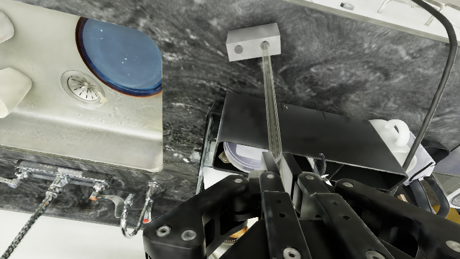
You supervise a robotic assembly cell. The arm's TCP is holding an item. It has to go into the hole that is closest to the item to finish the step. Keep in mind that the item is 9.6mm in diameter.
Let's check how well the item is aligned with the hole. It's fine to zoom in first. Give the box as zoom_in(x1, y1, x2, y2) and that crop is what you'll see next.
zoom_in(210, 20, 310, 120)
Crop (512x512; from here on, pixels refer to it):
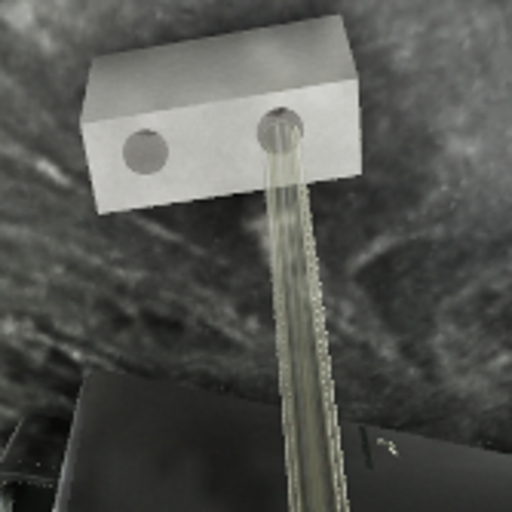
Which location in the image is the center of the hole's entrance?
[280, 131]
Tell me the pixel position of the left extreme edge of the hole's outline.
[256, 136]
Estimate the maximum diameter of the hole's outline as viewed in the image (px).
49 px
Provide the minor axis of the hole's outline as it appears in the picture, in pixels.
45 px
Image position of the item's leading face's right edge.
[300, 134]
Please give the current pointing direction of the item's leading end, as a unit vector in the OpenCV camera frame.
[0.06, -0.74, 0.67]
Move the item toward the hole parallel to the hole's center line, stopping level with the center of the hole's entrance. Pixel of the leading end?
[277, 113]
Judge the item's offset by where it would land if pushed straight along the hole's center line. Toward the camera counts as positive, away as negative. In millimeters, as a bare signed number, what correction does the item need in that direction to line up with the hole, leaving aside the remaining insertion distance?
-4.7
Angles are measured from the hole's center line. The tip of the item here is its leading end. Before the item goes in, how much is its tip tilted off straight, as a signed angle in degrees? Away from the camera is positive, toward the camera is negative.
-5°
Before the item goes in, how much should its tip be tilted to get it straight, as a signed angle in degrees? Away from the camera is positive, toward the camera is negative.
+5°
